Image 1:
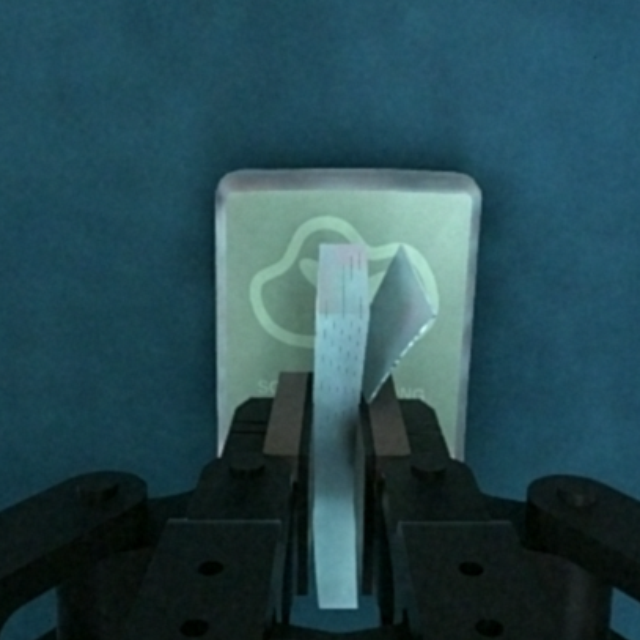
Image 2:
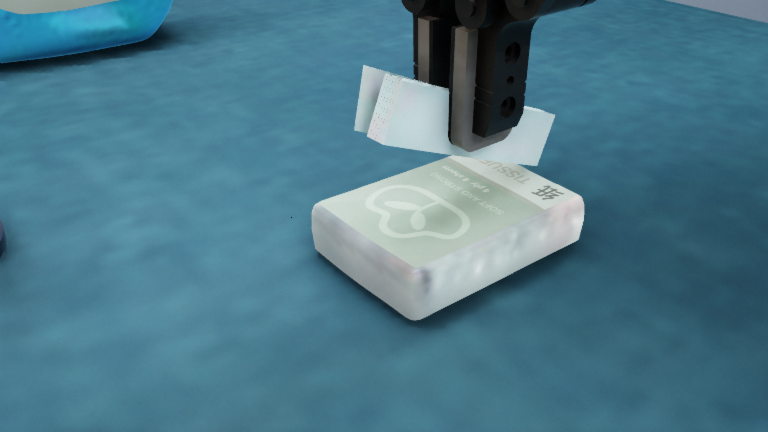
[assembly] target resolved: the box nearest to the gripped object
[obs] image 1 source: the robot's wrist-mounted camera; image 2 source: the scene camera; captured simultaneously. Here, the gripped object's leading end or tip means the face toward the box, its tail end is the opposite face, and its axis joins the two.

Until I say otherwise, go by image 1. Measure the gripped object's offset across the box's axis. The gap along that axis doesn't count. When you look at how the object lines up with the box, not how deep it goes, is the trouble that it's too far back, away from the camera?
Yes

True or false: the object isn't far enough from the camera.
False

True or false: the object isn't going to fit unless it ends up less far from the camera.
True

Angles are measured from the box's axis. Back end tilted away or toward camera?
away

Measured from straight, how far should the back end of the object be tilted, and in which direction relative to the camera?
22°, toward the camera

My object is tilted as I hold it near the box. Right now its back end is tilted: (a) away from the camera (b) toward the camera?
a
